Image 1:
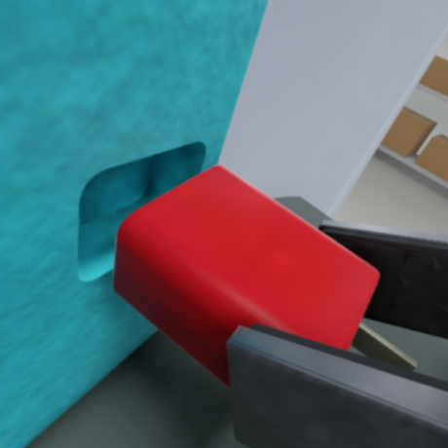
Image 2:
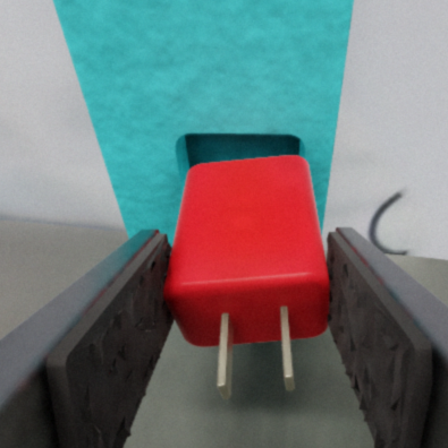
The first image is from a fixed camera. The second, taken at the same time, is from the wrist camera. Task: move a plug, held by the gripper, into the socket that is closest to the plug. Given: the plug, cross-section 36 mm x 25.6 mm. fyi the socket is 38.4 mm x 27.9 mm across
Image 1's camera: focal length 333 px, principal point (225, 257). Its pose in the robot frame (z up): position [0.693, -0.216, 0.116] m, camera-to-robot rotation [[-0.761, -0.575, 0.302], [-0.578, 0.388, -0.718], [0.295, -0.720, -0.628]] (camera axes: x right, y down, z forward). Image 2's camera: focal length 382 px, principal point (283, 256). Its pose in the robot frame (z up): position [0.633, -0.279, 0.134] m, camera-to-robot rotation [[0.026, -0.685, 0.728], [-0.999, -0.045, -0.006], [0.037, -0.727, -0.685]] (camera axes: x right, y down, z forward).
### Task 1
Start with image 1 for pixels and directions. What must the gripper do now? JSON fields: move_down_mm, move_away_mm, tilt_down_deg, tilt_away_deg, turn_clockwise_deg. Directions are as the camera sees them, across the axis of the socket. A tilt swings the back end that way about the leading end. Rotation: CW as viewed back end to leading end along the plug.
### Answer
{"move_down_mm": -0.4, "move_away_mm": -4.4, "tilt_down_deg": -2, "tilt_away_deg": -3, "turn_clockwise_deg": 7}
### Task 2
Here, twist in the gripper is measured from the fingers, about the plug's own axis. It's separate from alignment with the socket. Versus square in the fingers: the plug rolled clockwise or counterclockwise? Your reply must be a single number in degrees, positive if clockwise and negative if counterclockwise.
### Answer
-7
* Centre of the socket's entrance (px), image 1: (148, 208)
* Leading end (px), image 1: (167, 223)
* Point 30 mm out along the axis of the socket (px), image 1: (255, 281)
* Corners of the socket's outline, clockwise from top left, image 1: (79, 177), (210, 137), (185, 225), (77, 289)
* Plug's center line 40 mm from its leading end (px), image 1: (305, 327)
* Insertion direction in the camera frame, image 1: [-0.80, -0.54, 0.25]
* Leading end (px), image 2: (251, 192)
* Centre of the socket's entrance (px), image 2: (242, 176)
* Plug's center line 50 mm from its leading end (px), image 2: (251, 330)
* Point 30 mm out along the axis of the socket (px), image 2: (238, 238)
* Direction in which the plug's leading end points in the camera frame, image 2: [-0.05, -0.73, 0.68]
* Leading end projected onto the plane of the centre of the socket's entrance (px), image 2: (252, 184)
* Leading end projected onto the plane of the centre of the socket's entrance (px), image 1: (155, 215)
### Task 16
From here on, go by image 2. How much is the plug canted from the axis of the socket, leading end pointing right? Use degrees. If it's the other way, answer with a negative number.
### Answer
-1
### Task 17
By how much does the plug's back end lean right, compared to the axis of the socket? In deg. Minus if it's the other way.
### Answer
1
